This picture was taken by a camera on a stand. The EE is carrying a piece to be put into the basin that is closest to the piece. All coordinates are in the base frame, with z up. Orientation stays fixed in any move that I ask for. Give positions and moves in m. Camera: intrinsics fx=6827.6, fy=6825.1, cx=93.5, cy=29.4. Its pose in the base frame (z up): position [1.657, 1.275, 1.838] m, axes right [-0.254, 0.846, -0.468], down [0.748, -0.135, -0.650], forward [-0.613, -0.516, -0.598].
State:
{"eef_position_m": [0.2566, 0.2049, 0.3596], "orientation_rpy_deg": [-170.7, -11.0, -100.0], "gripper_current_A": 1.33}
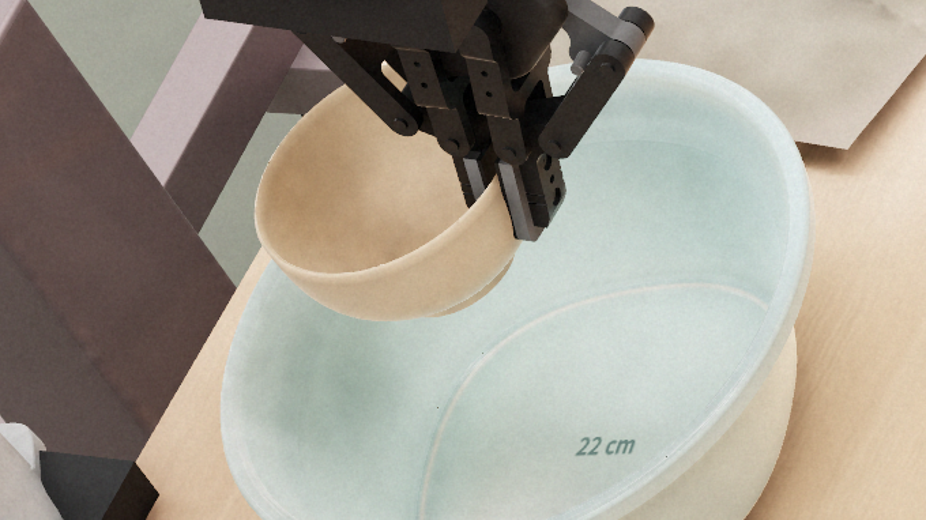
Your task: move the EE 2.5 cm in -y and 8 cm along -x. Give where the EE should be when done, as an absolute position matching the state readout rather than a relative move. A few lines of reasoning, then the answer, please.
Now at [0.2566, 0.2049, 0.3596]
Move by [-0.0800, -0.0250, 0.0000]
x: 0.2566 - 0.0800 = 0.1766
y: 0.2049 - 0.0250 = 0.1799
z: 0.3596 + 0.0000 = 0.3596
Answer: [0.1766, 0.1799, 0.3596]
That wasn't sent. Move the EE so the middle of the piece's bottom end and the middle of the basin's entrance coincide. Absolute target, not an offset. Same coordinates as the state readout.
[0.2610, 0.2179, 0.3409]
